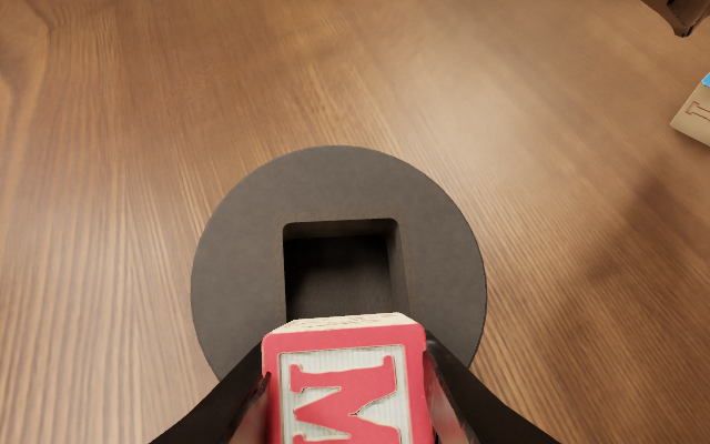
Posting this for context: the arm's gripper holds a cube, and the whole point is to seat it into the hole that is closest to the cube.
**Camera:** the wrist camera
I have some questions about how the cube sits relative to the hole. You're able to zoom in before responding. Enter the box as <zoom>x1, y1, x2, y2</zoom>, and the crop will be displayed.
<zoom>160, 114, 490, 444</zoom>
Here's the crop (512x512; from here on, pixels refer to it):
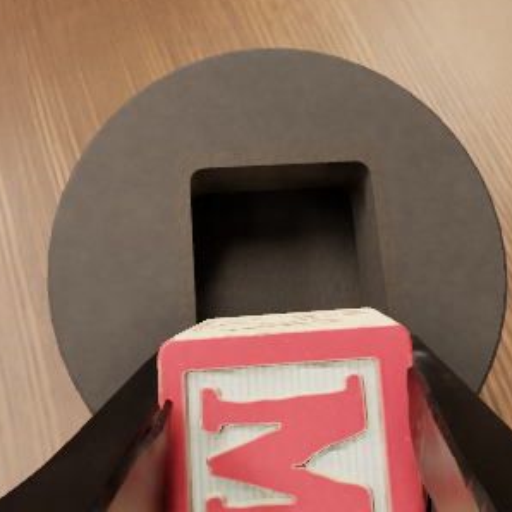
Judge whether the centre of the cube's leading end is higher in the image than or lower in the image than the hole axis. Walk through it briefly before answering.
Leading end at [295, 409], hole at [289, 254]
Gap along the axis ≈ 10.9 mm
Pushed straight in, it lands at [287, 406]
Its miss has a component of 152.3 px down in the image
Scale that way ≈ 5.69 px/mm
Offset = 152.3 / 5.69 = 26.8 mm
Final answer: Lower
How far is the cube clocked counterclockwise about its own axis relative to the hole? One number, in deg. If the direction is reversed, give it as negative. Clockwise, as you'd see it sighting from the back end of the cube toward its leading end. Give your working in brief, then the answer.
Across its leading end, its midline runs from [201, 416] to [389, 402]
Matched to the hole, that would run from [201, 417] to [389, 400]
So it's rolled about 1° clockwise
Final answer: -1
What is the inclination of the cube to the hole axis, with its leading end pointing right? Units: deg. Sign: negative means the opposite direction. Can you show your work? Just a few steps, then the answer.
Leading end at [295, 409]
30 mm back along its center line: [291, 463]
If it were straight, that would be at [331, 418]
The difference has a component of 38.7 px left
At about 8.55 px/mm, that's 38.7 / 8.55 = 4.5 mm
Its back end leans asin(4.5 / 30) = 9° that way, so its leading end points right
Final answer: 9
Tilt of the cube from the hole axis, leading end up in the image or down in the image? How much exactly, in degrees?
Up, 9°
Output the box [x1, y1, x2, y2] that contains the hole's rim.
[189, 160, 392, 361]
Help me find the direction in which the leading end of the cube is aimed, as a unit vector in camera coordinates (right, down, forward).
[0.00, 0.15, 0.99]
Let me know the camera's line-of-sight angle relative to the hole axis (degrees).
13°
